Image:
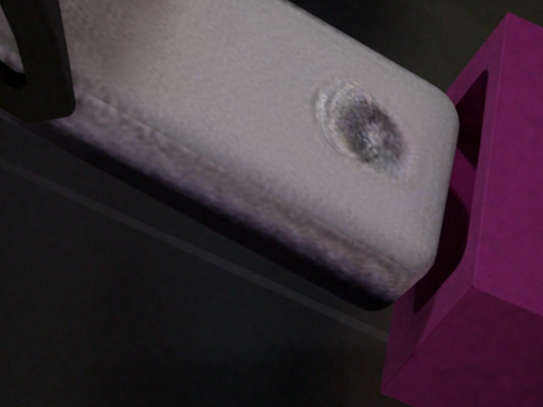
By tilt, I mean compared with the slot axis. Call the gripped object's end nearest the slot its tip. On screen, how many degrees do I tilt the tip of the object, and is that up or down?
6°, up
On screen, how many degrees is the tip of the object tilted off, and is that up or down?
6°, down
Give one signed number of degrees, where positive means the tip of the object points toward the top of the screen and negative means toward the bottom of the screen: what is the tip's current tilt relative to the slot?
-6
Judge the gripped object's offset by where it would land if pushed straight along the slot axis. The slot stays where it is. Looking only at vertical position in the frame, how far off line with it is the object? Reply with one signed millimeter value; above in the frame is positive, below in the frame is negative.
-9 mm
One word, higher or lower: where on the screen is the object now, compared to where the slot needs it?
lower
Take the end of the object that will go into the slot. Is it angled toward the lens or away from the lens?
Away from the lens
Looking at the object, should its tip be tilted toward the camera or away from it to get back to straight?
toward
